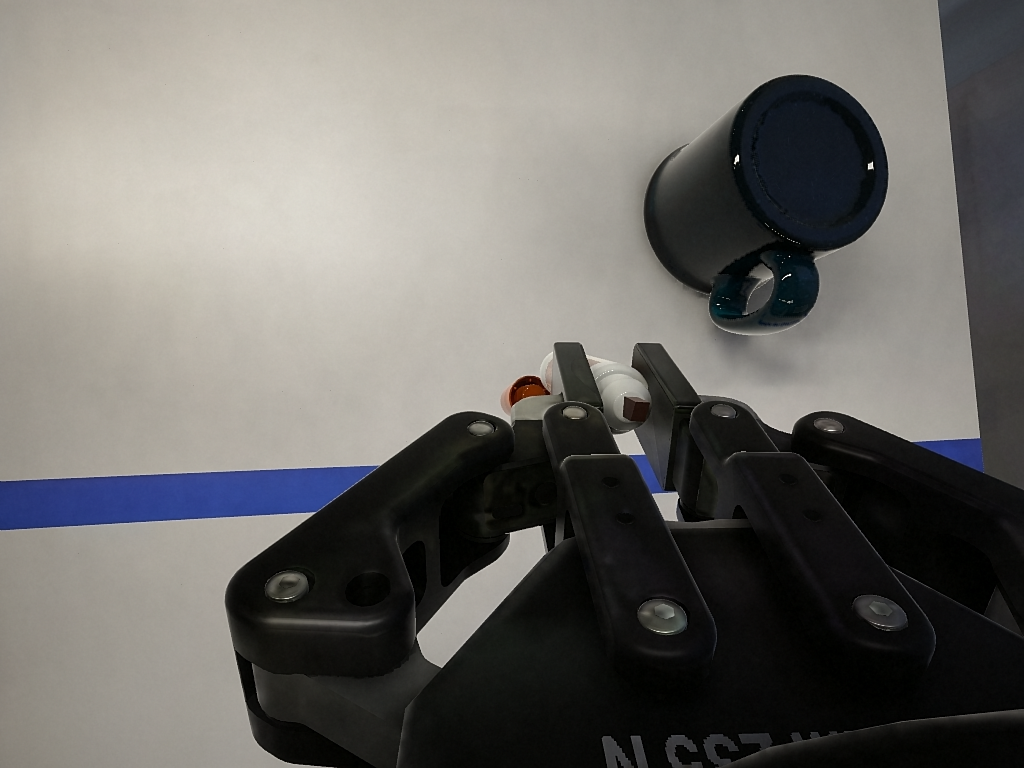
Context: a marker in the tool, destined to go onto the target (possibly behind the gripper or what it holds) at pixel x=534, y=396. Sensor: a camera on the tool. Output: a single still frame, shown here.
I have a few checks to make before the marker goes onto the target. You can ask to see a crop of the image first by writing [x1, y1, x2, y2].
[480, 320, 600, 440]
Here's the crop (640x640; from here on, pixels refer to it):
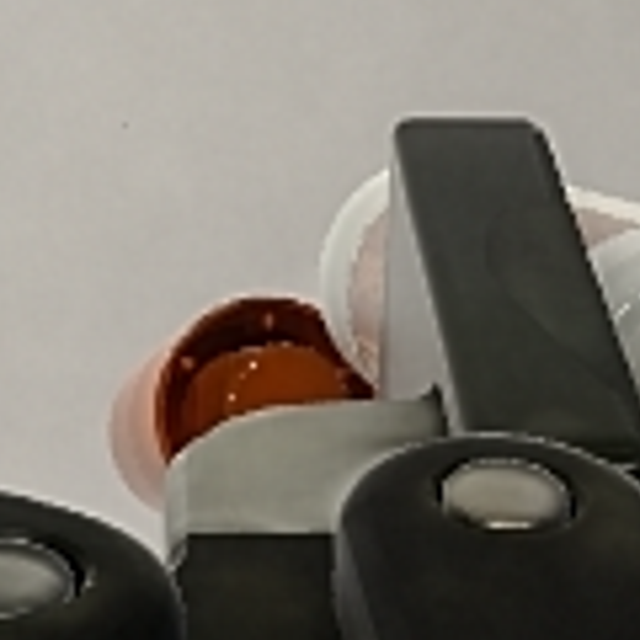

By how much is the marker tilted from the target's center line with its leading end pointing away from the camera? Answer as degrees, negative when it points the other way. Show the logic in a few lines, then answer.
Leading end at [441, 280]
10 mm back along its center line: [462, 290]
If it were straight, that would be at [487, 264]
The difference has a component of 29.9 px toward the camera
At about 14.01 px/mm, that's 29.9 / 14.01 = 2.1 mm
Its back end leans asin(2.1 / 10) = 12° that way, so its leading end points away from the camera
Final answer: 12

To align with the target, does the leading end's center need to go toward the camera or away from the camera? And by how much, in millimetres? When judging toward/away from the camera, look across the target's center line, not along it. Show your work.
Leading end at [441, 280], target at [289, 408]
Gap along the axis ≈ 19.0 mm
Pushed straight on, it lands at [363, 306]
Its miss has a component of 100.9 px away from the camera
Scale that way ≈ 12.72 px/mm
Offset = 100.9 / 12.72 = 7.9 mm
Final answer: Toward, 7.9 mm

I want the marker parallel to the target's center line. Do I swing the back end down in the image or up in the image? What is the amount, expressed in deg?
Up, 7°

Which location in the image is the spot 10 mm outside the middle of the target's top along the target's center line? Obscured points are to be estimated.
[326, 399]

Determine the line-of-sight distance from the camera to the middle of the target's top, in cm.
26.3 cm

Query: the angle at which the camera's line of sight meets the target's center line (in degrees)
16°

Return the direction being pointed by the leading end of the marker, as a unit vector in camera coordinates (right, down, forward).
[-0.06, -0.09, 0.99]
